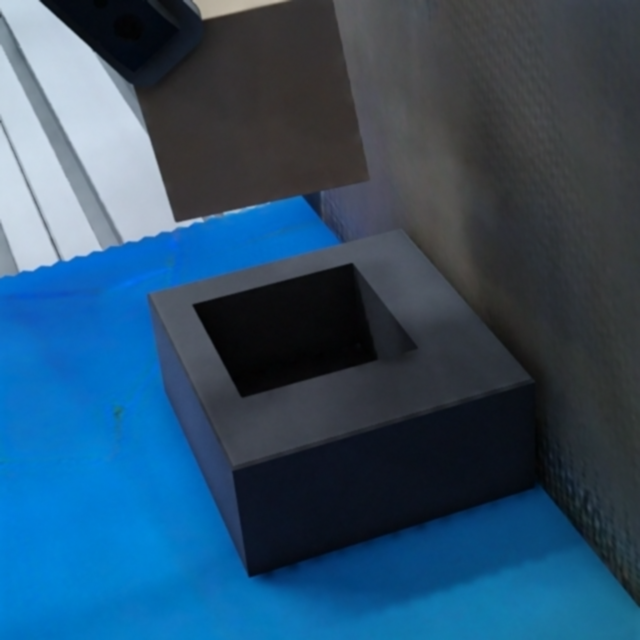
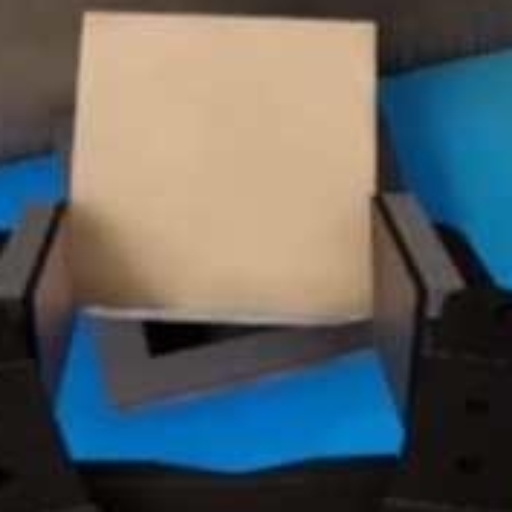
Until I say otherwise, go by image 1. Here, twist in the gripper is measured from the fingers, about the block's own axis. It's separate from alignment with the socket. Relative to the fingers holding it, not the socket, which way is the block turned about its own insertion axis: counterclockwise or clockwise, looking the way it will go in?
Clockwise

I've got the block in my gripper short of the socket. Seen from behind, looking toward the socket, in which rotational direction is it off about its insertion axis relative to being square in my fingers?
Clockwise

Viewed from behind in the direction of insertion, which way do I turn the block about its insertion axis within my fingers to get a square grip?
Anticlockwise

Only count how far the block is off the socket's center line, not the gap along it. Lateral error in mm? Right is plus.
-4 mm

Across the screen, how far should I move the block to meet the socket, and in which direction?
4 mm to the right

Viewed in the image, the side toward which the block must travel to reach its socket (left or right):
Right

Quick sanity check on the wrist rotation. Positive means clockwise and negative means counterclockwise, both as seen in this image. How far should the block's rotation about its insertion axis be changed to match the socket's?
-15°

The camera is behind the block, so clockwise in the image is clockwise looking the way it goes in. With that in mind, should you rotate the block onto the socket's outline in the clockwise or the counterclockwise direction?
Rotate it in the counterclockwise direction.

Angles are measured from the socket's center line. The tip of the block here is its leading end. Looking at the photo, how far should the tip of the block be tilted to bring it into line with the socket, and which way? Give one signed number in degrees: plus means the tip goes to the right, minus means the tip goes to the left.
-7°
